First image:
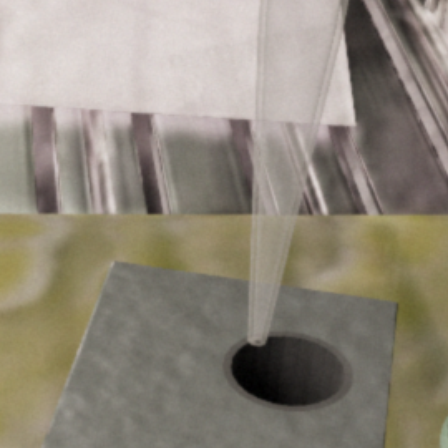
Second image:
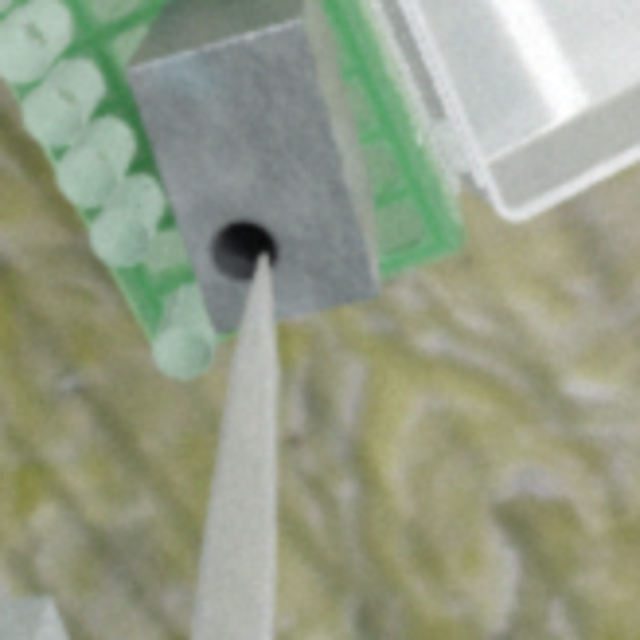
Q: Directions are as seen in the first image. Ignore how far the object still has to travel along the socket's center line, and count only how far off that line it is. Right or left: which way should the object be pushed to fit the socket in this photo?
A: It should be pushed to the right.

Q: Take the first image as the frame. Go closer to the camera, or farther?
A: Closer.

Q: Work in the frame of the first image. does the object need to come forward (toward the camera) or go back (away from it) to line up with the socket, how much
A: forward, 1.4 mm

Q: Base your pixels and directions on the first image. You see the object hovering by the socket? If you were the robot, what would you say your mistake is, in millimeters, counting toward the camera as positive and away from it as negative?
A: -1.4 mm

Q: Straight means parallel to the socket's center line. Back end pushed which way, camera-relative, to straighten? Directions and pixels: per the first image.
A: Toward the camera.
